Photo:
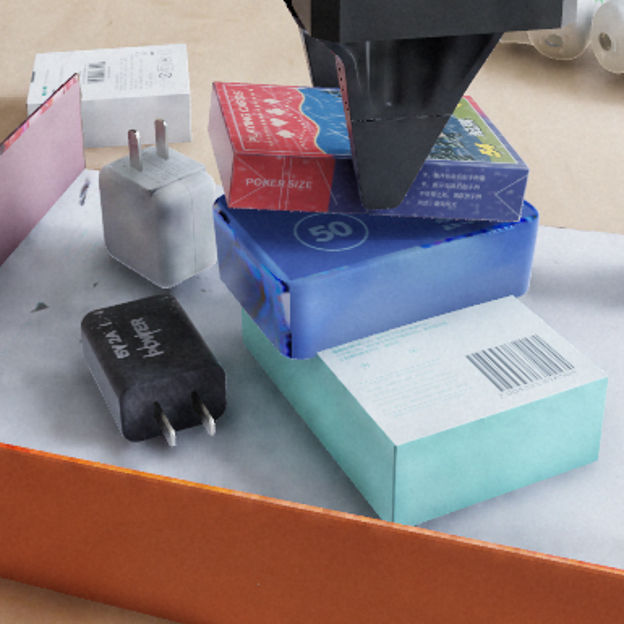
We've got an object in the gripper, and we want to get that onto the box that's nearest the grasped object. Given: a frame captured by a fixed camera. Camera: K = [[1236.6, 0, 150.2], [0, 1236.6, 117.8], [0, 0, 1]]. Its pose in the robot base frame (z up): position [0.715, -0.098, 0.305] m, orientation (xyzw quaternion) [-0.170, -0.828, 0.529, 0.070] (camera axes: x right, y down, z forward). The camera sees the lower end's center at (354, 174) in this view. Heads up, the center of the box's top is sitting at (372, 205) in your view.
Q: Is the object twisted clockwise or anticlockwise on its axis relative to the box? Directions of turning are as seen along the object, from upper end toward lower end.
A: Clockwise

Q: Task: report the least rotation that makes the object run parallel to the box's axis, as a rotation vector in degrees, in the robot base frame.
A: [-1, 9, 0]

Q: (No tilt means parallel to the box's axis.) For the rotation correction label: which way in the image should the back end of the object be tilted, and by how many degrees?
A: Left, 8°

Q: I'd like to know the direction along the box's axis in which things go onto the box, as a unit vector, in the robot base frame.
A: [0.00, 0.00, -1.00]

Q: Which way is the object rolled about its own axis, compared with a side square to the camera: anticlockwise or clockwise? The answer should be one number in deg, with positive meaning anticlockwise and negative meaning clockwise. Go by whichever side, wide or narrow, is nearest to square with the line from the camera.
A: +16

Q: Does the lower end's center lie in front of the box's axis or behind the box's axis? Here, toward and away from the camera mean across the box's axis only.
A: Behind

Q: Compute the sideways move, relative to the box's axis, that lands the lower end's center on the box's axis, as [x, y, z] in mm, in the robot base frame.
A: [-2.5, 7.3, 0.0]

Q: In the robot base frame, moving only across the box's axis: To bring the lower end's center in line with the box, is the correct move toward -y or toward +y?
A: +y

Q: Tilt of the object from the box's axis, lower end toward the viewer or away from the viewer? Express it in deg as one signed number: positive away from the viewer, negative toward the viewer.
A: -5

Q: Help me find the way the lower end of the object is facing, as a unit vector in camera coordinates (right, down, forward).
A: [-0.08, 0.93, 0.37]

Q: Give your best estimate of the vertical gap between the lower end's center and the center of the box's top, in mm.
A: 8.2 mm

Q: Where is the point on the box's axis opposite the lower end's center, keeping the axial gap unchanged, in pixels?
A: (372, 182)
